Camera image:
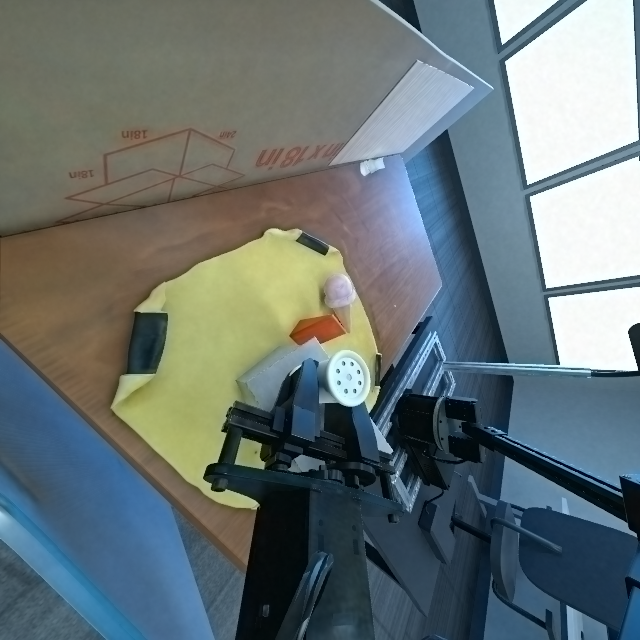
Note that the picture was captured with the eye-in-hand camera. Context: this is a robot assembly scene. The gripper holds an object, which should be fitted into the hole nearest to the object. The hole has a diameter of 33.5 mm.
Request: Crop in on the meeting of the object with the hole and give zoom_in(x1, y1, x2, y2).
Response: zoom_in(250, 320, 360, 430)
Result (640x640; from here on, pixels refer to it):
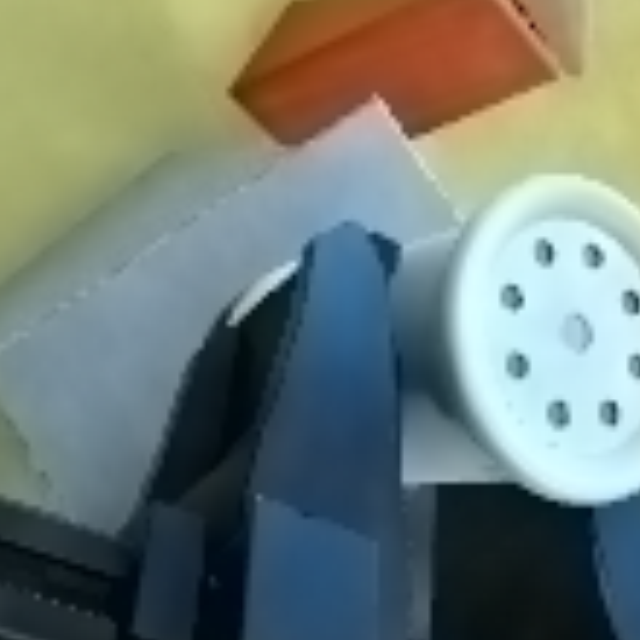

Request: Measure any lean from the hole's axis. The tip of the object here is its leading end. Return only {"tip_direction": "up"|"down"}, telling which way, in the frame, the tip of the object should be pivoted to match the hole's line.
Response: {"tip_direction": "up"}

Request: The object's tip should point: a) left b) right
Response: b

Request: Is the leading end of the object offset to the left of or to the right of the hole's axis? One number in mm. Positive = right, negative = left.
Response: -1

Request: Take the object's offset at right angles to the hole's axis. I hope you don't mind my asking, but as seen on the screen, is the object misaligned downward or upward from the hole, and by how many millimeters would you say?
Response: Upward, 2 mm

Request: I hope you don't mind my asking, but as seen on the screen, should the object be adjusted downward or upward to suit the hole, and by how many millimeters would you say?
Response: Downward, 2 mm

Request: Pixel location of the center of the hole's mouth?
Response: (322, 397)

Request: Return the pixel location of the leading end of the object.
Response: (326, 381)

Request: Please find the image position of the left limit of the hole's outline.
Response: (189, 397)

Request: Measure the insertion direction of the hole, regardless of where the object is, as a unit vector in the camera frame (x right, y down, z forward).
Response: [-0.23, 0.28, 0.93]

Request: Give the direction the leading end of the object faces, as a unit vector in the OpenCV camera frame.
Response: [-0.54, 0.32, 0.78]

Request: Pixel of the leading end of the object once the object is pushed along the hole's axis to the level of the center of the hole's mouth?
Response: (316, 381)
